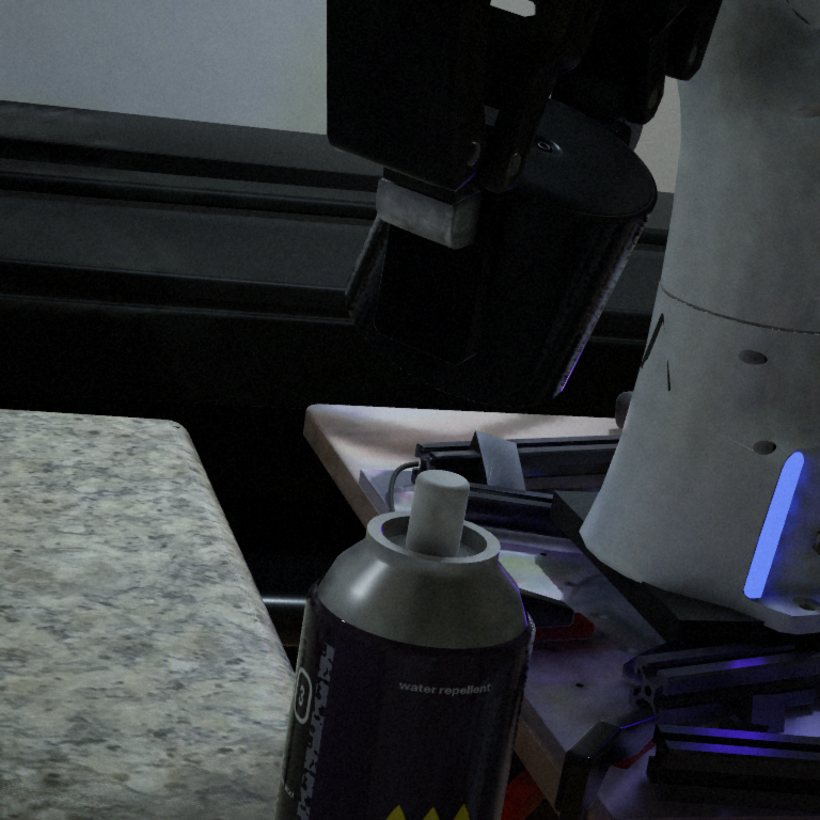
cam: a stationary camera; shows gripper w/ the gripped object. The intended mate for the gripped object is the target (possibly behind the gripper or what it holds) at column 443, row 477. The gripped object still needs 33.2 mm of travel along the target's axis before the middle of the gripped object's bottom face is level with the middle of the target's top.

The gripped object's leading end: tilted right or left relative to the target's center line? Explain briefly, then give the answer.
Leading end at [457, 330]
30 mm back along its center line: [511, 216]
If it were straight, that would be at [480, 195]
The difference has a component of 34.1 px right
At about 4.77 px/mm, that's 34.1 / 4.77 = 7.1 mm
Its top leans asin(7.1 / 30) = 14° that way, so its leading end points left
=> left
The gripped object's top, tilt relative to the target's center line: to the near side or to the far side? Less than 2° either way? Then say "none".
near side
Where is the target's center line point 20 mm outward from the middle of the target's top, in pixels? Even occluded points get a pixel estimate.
[458, 391]
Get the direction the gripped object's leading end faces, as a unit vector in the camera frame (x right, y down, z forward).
[-0.36, 0.77, 0.53]
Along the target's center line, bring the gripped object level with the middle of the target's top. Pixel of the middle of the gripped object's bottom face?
[433, 474]
